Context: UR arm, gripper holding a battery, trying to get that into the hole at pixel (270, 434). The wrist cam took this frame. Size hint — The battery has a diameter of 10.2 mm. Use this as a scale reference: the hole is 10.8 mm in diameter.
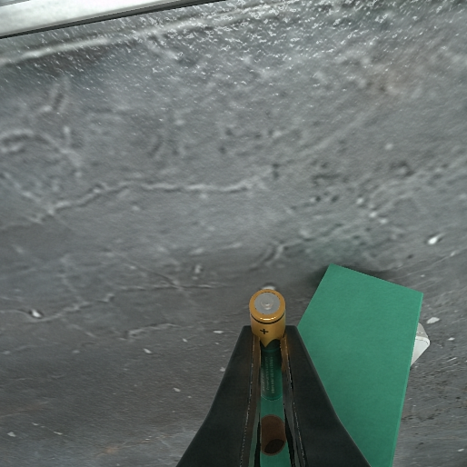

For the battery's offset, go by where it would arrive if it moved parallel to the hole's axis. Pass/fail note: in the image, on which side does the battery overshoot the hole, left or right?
Right
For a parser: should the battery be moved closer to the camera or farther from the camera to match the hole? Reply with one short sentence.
It should be moved closer to the camera.
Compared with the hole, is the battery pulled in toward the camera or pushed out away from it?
Pushed out
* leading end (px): (271, 385)
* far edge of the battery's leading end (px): (267, 370)
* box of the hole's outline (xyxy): [256, 415, 285, 453]
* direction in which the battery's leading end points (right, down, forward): [0.05, 0.88, 0.48]
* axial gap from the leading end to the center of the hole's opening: 17.5 mm
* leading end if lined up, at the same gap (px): (264, 410)
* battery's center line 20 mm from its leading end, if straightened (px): (263, 352)
